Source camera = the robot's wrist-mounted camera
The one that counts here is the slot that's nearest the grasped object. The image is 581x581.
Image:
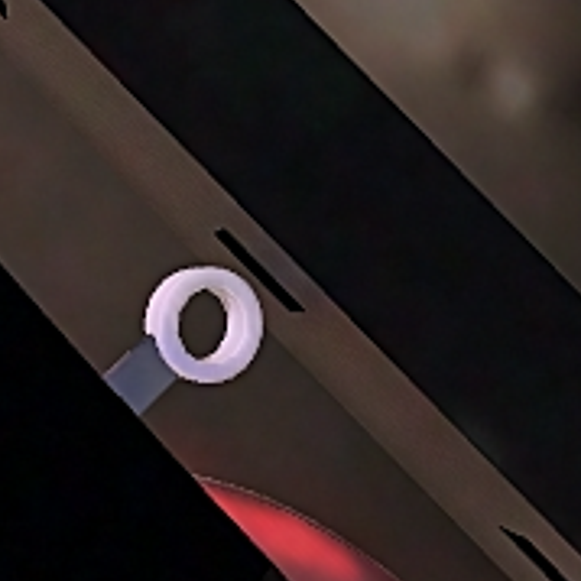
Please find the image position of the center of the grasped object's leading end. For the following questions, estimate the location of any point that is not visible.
[242, 286]
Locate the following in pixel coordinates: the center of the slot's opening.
[258, 271]
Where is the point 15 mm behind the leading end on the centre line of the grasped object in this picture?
[176, 349]
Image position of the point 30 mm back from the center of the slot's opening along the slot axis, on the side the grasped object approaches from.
[125, 404]
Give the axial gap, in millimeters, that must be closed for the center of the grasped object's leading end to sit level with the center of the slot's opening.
3.6 mm
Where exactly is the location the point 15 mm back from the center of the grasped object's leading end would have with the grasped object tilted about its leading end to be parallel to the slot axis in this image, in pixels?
[176, 351]
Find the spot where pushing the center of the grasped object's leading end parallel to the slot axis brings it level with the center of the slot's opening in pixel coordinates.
[257, 270]
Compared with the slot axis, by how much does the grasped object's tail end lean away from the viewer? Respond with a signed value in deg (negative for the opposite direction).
-4
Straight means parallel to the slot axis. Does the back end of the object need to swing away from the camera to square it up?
Yes
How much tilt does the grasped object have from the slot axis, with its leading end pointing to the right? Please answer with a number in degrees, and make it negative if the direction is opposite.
1
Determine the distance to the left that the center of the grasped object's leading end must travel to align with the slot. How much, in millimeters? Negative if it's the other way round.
-0.2
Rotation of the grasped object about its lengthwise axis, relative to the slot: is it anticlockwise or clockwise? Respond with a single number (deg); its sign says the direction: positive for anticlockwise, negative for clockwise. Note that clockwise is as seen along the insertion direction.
-12
